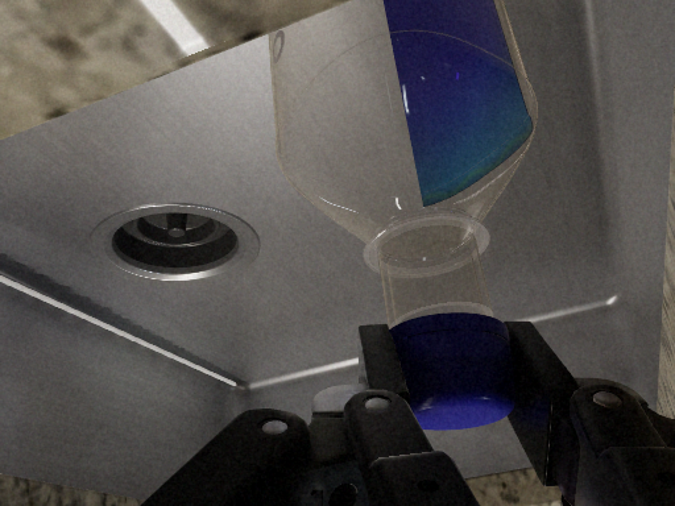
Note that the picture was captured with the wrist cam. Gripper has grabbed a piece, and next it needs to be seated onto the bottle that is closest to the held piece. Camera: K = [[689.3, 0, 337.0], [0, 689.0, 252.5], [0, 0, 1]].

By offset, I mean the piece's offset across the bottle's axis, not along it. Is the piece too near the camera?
No
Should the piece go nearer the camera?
Yes
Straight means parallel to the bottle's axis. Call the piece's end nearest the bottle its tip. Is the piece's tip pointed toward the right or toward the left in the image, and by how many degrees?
Toward the right, 4°
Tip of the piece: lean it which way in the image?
Left
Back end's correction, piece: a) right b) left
a
